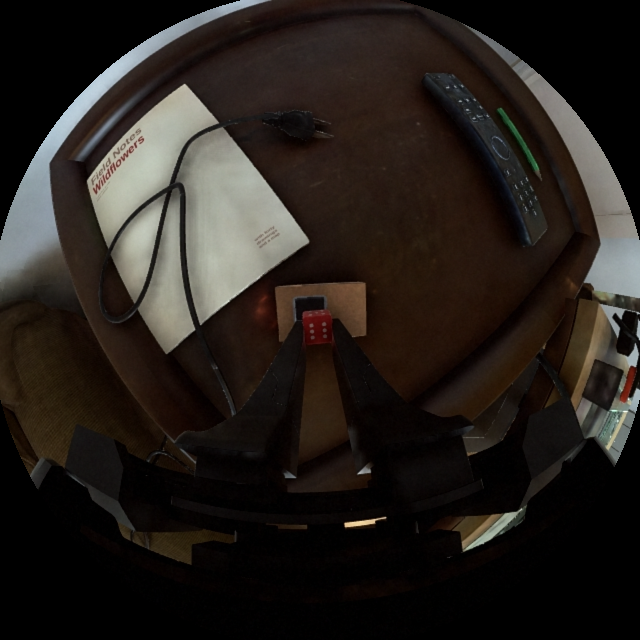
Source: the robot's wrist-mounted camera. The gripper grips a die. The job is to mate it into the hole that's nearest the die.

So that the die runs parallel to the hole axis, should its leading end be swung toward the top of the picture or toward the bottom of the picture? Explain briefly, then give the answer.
Leading end at [316, 322]
10 mm back along its center line: [317, 328]
If it were straight, that would be at [317, 326]
The difference has a component of 1.6 px toward the bottom of the picture
At about 1.99 px/mm, that's 1.6 / 1.99 = 0.8 mm
Its rear end leans asin(0.8 / 10) = 5° that way, so its leading end points toward the top of the picture
So: Down
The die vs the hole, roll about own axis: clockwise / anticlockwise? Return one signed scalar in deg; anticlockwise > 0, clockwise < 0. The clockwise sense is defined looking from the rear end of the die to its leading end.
2
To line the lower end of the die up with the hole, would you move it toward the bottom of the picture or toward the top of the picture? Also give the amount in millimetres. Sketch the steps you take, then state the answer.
Leading end at [316, 322], hole at [310, 312]
Gap along the axis ≈ 1.7 mm
Pushed straight in, it lands at [316, 322]
Its miss has a component of 9.2 px toward the bottom of the picture
Scale that way ≈ 1.83 px/mm
Offset = 9.2 / 1.83 = 5.0 mm
So: Up, 5.0 mm
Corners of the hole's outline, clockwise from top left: [293, 298], [325, 296], [326, 327], [296, 329]
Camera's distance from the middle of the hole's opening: 12.2 cm
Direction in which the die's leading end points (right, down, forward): [-0.07, -0.27, 0.96]
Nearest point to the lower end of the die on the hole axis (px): [310, 313]
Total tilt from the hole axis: 5°
